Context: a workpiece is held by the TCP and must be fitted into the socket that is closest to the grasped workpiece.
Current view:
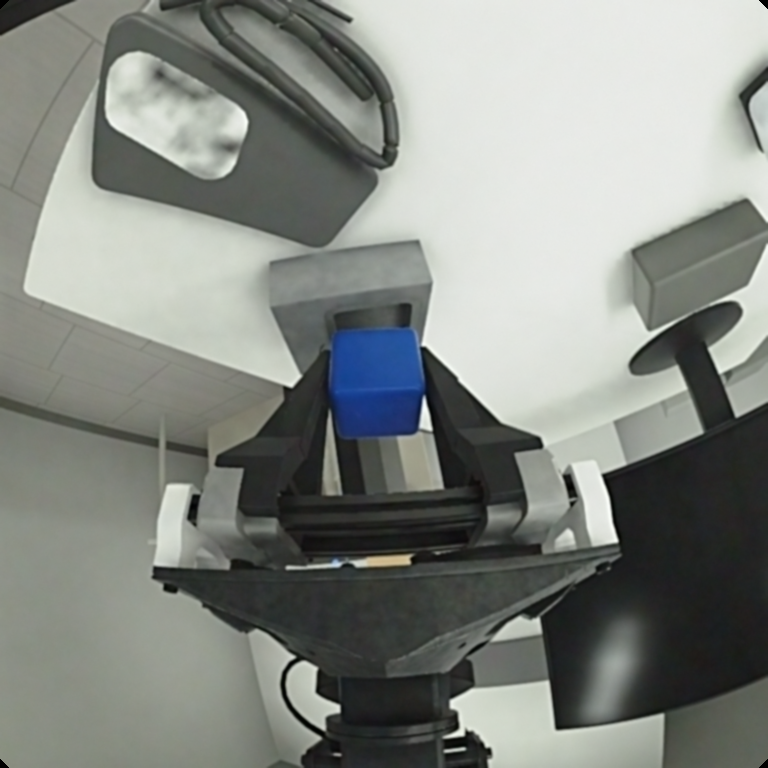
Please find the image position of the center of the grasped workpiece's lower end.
(374, 354)
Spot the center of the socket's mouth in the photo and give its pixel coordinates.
(373, 329)
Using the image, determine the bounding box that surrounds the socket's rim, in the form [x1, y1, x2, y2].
[331, 301, 413, 352]
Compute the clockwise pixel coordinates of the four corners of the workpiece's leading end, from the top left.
(333, 328), (414, 325), (410, 376), (341, 379)
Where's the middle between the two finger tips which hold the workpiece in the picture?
(375, 365)
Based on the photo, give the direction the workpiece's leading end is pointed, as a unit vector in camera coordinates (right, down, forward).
[-0.05, -0.78, 0.63]
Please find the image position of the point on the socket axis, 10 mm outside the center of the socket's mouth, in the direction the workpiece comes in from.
(376, 344)
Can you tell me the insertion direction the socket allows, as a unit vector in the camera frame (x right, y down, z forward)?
[-0.17, -0.90, 0.39]
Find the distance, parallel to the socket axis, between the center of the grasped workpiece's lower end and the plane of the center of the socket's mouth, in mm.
18.1 mm
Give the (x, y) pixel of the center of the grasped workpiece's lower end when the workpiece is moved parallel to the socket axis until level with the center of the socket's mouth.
(369, 325)
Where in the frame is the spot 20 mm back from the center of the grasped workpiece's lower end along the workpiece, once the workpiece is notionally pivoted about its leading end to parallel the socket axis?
(381, 389)
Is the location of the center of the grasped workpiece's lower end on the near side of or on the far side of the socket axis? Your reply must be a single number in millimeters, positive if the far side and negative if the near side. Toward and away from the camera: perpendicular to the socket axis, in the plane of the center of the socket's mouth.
-4.5
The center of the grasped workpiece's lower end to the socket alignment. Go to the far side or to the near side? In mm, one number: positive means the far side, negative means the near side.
4.5
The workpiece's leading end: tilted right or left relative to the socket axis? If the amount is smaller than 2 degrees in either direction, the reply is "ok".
right
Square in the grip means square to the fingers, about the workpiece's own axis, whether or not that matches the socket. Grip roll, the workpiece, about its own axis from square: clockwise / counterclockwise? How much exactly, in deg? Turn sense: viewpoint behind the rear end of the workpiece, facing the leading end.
1.9 degrees clockwise
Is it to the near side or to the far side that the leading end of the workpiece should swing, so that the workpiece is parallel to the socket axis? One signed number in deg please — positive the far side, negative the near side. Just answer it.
-15.7
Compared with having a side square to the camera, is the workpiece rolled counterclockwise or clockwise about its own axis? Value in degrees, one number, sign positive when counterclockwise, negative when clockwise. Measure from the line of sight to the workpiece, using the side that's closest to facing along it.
-0.7
